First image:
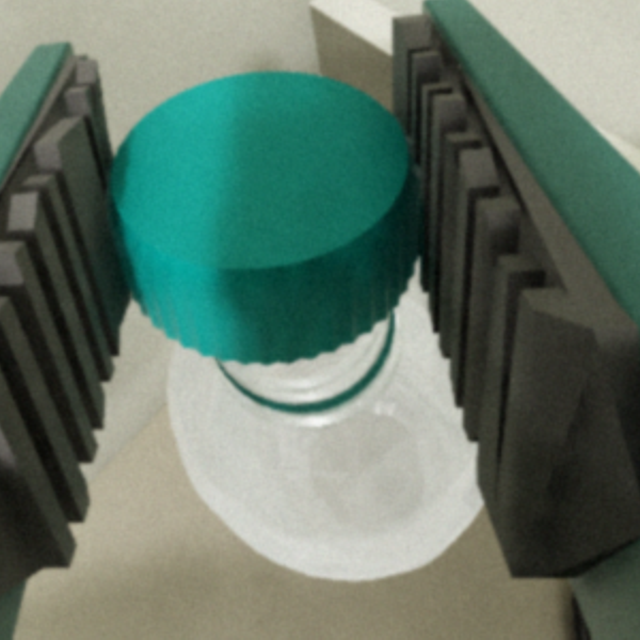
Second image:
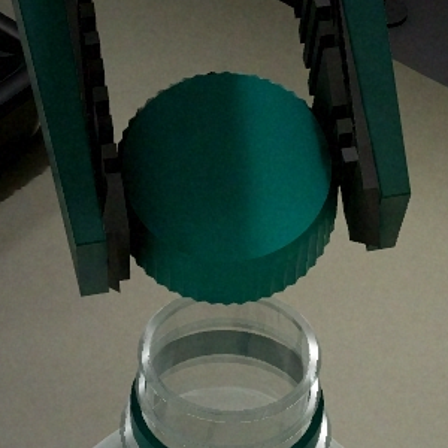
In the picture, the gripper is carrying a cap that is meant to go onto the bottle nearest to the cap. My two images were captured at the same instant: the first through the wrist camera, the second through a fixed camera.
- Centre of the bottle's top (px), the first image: [287, 290]
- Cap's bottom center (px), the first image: [266, 236]
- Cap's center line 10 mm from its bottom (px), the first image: [256, 169]
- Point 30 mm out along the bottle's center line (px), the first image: [249, 207]
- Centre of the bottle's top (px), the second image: [230, 349]
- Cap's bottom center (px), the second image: [225, 203]
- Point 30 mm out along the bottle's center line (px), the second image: [238, 204]
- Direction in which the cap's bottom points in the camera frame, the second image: [-0.06, 0.38, 0.92]
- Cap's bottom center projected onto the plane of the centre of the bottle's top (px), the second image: [219, 337]
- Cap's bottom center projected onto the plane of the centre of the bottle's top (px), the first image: [297, 308]
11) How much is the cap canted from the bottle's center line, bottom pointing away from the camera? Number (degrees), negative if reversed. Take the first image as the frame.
-18
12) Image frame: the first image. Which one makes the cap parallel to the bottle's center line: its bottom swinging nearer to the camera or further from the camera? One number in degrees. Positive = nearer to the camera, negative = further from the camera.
-18
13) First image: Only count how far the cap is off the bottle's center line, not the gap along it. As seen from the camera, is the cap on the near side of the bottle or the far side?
near
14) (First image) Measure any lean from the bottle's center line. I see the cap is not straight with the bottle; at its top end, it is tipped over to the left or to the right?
It is tipped to the right.
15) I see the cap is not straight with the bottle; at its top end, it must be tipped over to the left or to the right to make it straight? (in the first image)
It must be tipped to the left.
